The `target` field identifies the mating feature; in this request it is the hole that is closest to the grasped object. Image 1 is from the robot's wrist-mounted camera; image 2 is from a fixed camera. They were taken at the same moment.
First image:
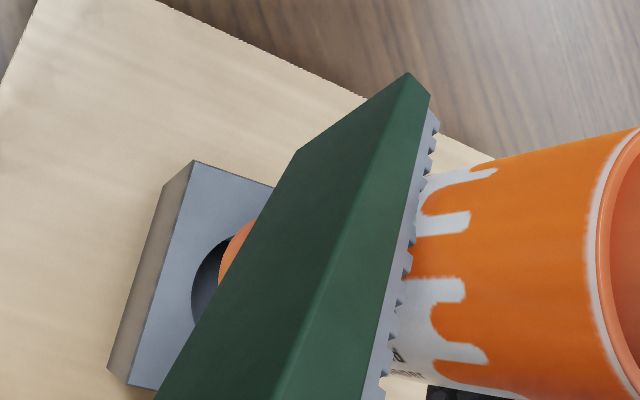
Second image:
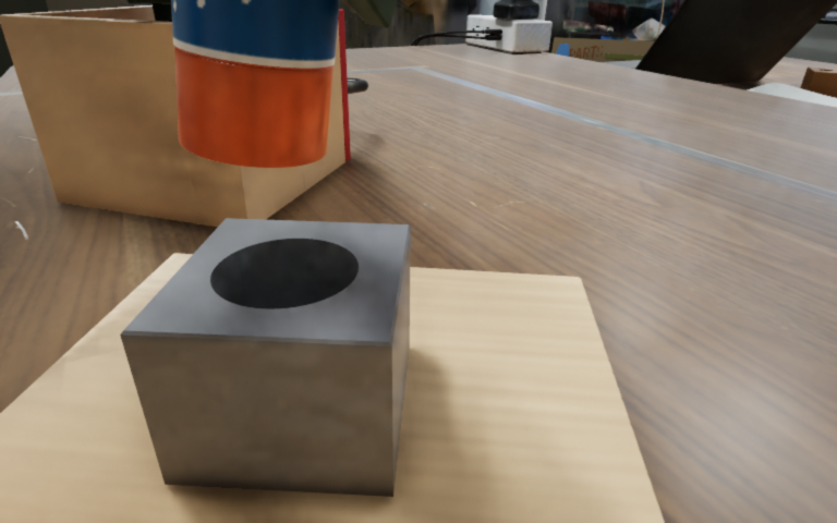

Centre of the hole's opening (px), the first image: (258, 298)
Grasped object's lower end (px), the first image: (284, 283)
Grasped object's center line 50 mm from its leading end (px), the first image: (472, 277)
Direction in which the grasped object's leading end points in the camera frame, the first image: [-0.52, 0.12, 0.85]
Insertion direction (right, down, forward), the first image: [-0.39, 0.14, 0.91]
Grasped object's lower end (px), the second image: (255, 145)
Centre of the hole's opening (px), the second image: (286, 269)
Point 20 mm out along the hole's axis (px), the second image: (276, 180)
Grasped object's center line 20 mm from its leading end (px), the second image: (257, 34)
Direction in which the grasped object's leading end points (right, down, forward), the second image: [-0.15, 0.88, 0.44]
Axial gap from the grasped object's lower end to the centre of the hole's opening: 2.62 cm
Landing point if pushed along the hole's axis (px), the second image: (270, 264)
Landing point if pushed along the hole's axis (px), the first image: (244, 285)
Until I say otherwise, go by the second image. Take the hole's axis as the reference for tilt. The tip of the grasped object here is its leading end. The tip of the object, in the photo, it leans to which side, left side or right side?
left
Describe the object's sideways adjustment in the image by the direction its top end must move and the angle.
Left, 8.0°
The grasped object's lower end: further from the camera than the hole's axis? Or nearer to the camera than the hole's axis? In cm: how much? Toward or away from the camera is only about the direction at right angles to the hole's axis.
Further, 0.30 cm
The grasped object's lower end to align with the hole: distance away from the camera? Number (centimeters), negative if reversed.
-0.30
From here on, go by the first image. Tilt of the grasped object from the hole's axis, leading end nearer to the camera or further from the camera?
Nearer
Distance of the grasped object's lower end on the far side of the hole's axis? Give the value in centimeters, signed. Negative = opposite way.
-0.32
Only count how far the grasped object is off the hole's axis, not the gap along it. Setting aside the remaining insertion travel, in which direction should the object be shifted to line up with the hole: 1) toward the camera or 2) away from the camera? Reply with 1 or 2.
2
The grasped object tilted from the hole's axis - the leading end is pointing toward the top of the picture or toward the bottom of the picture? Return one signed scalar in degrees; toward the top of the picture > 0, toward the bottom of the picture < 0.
0.6
